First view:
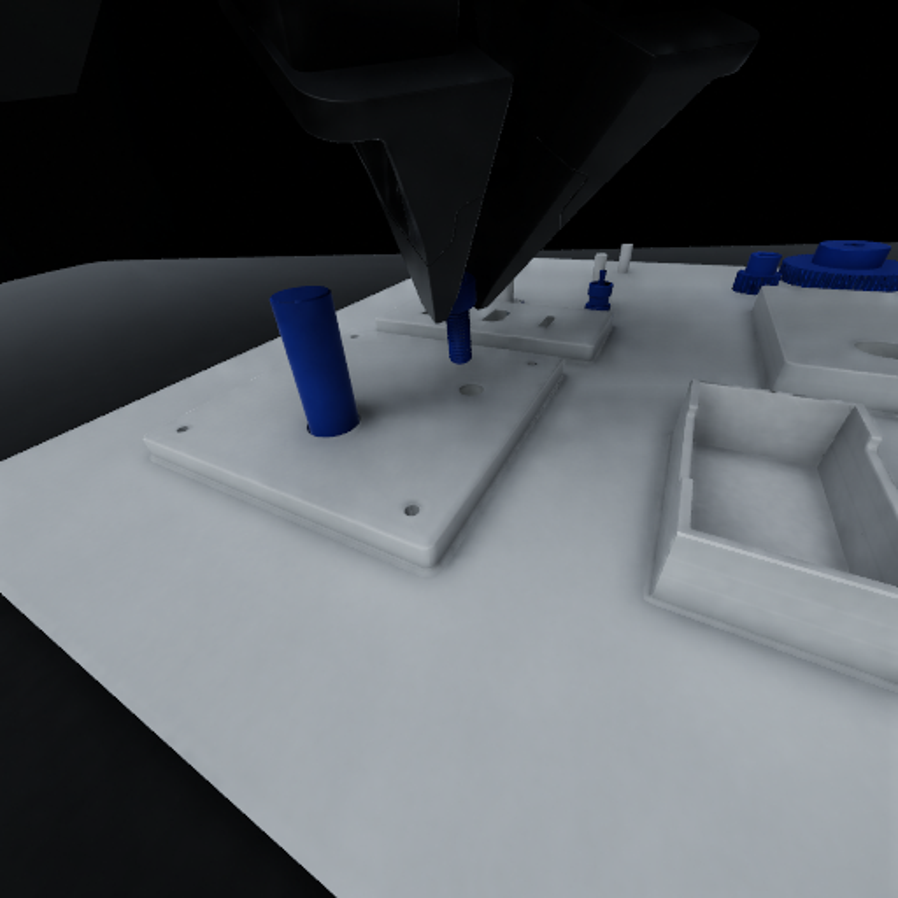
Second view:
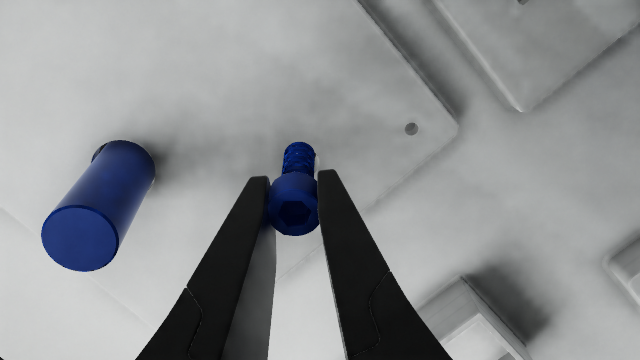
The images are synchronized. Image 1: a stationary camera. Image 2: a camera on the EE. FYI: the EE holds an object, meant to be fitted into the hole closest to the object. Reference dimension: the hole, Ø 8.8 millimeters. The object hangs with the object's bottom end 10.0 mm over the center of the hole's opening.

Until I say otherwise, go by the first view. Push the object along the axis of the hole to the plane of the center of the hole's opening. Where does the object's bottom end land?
(461, 383)
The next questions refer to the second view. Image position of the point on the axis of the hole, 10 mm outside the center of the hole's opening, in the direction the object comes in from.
(304, 176)
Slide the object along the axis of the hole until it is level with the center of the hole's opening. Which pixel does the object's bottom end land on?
(298, 142)
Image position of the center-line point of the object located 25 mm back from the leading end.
(295, 205)
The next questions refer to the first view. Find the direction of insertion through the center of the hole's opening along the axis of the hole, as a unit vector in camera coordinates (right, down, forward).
[0.06, 0.81, 0.59]
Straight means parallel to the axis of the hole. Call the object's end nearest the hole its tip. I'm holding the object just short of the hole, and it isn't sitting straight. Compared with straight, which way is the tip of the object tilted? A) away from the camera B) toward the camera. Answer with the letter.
A
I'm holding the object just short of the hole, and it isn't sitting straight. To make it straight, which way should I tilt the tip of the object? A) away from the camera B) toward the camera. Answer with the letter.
B
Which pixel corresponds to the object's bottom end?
(460, 357)
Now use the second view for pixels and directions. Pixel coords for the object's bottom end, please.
(299, 154)
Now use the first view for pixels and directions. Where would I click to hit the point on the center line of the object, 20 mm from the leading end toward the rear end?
(456, 304)
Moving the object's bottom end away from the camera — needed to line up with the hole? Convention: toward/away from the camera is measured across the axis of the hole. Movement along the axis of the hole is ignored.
No
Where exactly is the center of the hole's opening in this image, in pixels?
(471, 389)
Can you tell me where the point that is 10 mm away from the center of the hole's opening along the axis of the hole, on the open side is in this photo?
(470, 363)
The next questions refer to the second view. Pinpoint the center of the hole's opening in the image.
(303, 163)
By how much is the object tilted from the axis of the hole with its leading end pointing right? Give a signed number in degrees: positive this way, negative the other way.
6
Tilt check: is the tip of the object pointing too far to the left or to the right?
right
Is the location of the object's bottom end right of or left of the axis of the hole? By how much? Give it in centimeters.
Left, 0.06 cm
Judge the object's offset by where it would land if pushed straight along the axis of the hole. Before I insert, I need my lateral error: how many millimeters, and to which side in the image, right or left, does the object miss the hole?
0.6 mm, left
